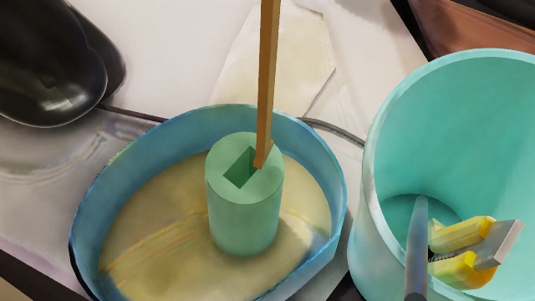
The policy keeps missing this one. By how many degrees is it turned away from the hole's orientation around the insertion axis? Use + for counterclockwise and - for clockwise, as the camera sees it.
15°
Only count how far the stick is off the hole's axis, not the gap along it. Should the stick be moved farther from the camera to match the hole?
Yes
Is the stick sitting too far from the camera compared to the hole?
No
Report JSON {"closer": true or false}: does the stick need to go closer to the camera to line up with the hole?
{"closer": false}
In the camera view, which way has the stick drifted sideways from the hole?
To the right
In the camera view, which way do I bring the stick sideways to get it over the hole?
To the left
